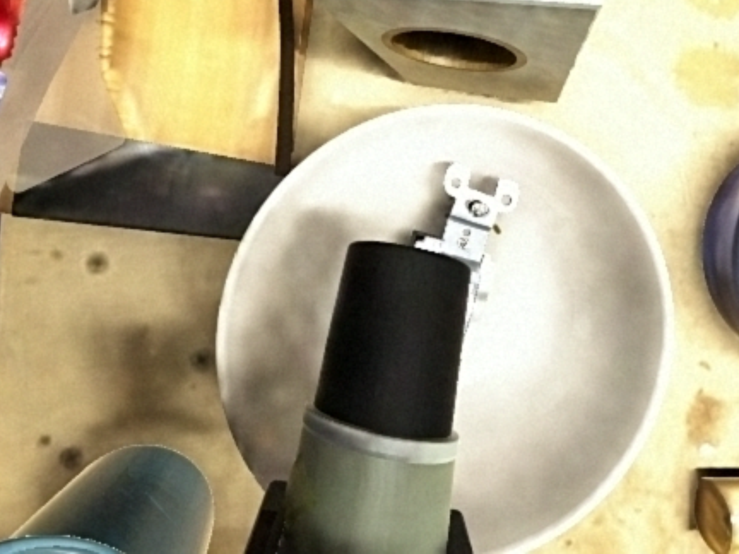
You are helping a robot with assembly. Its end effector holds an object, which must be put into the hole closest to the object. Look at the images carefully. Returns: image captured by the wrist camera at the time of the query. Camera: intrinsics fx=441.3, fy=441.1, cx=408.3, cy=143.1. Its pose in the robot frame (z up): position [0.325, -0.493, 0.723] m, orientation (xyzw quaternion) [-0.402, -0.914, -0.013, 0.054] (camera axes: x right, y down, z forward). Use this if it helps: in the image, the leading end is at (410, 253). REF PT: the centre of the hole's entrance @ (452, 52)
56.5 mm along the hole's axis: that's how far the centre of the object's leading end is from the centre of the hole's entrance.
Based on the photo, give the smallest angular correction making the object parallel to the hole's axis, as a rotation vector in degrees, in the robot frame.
[-10, 15, 3]

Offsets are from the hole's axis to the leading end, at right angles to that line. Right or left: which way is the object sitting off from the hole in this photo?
left

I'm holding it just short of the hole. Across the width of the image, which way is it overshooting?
To the left.

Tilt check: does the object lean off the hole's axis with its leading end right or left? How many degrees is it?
0 degrees

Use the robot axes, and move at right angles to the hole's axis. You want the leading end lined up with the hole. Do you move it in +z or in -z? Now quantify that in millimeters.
0 mm

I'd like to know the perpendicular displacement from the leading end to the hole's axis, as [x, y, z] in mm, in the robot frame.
[-1.2, 2.0, 0.0]

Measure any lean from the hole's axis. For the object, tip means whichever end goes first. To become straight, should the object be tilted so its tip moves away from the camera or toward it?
It should be tilted so its tip moves toward the camera.

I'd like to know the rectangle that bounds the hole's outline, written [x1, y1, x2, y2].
[390, 30, 516, 69]

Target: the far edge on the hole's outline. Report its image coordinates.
(449, 66)

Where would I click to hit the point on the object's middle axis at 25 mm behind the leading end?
(392, 352)

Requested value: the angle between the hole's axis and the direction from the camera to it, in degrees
75

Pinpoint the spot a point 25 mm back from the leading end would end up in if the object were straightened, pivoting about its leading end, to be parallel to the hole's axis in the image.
(394, 344)

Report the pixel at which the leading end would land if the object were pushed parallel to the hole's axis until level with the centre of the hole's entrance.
(444, 50)
